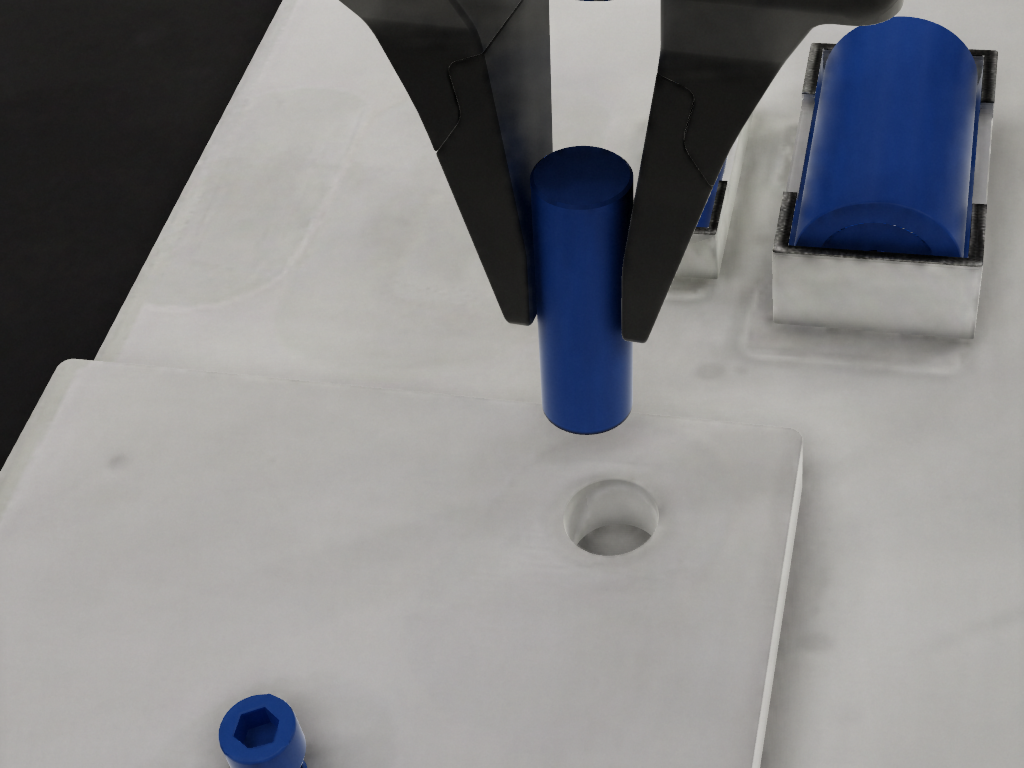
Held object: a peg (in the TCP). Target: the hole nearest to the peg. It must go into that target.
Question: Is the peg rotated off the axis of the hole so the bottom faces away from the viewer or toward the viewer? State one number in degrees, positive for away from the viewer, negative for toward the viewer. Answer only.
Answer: -3
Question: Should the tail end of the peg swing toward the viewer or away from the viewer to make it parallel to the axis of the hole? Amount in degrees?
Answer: 3 deg toward
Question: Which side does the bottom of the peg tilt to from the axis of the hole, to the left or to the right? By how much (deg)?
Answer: 4 deg left
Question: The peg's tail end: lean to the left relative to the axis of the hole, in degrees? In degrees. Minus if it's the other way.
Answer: -4
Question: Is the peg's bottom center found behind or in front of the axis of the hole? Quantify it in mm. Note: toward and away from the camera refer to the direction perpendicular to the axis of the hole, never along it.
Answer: 8.4 mm behind
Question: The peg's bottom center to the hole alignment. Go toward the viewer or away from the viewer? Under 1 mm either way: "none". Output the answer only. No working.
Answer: toward
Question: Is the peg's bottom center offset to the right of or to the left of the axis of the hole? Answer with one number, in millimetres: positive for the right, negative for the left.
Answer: -1.5
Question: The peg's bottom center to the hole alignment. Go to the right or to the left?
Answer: right
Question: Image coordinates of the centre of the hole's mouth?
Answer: (610, 516)
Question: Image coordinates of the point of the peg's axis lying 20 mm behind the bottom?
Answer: (585, 317)
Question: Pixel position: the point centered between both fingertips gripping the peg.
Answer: (589, 319)
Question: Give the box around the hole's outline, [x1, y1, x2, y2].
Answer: [563, 479, 657, 554]
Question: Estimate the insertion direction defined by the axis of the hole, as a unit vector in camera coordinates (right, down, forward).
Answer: [0.12, 0.66, 0.74]
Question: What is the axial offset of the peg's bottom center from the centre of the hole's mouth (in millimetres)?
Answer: 21.2
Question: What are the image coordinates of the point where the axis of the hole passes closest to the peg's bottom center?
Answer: (600, 440)
